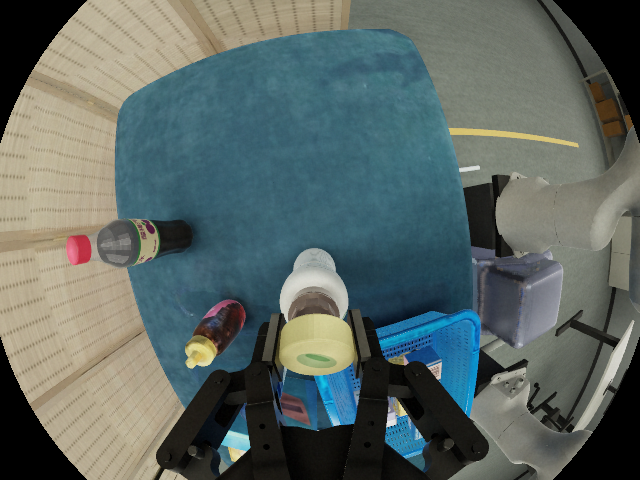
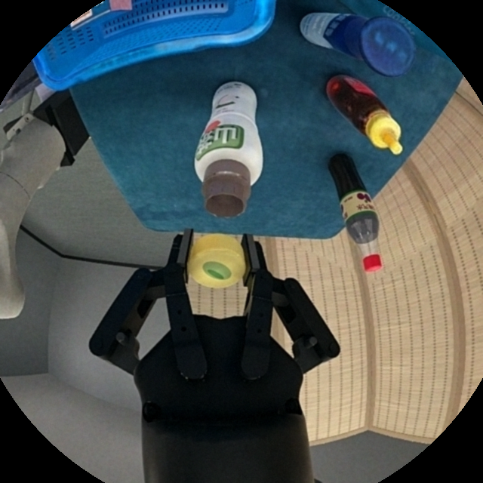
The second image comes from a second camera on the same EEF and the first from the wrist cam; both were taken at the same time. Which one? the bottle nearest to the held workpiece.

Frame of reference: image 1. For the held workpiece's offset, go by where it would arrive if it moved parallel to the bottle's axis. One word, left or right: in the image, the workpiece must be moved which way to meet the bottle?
left
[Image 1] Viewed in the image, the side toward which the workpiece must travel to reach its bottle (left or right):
Left
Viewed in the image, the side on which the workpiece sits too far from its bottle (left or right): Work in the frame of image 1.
Right
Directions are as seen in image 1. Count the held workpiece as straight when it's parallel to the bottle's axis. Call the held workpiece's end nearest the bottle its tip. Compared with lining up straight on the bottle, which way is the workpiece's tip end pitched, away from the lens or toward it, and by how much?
Toward the lens, 27.3°
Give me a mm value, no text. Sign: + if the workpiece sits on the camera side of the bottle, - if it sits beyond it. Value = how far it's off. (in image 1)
11.9
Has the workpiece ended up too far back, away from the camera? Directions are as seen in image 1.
No
